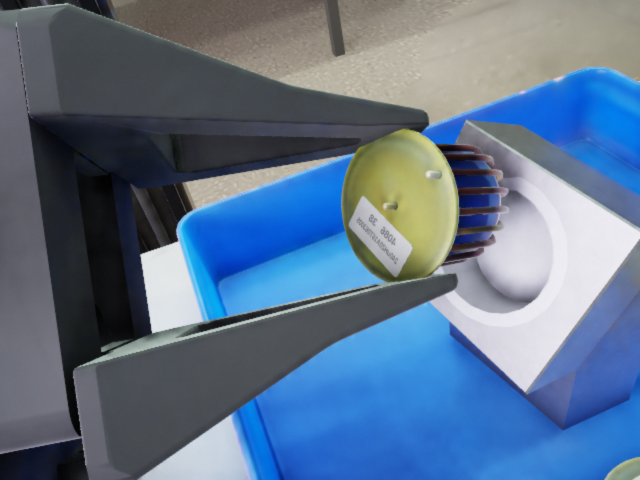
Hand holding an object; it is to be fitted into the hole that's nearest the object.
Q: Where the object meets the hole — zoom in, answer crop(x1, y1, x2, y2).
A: crop(310, 40, 640, 370)
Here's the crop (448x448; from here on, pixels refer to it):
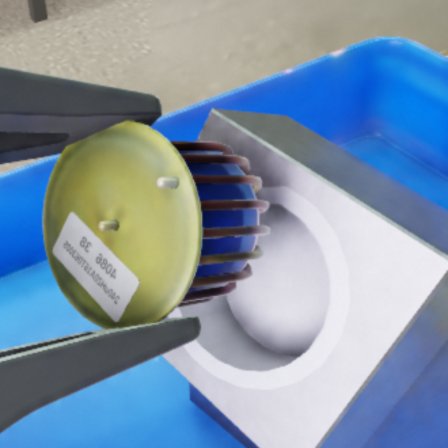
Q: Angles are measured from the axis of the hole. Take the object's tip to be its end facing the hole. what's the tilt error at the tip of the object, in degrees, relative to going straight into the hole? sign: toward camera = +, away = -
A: +2°
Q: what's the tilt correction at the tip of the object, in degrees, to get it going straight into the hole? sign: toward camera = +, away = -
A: -2°
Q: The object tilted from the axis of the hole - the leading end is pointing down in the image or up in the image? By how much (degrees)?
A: 0°
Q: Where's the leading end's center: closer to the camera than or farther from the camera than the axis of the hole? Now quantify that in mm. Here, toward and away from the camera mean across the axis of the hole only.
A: farther, 1.3 mm
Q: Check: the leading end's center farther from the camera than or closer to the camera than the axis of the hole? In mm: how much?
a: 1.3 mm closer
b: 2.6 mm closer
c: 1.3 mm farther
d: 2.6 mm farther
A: c
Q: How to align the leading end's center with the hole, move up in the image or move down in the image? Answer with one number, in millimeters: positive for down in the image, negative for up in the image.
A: 13.4
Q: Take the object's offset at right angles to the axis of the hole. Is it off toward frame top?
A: Yes
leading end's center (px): [207, 219]
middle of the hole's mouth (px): [245, 284]
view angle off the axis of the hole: 33°
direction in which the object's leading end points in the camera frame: [0.78, -0.09, 0.62]
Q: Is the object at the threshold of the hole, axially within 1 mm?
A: no
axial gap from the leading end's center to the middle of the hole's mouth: 8.1 mm
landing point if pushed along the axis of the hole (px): [231, 217]
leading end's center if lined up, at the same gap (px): [221, 288]
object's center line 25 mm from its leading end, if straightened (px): [120, 224]
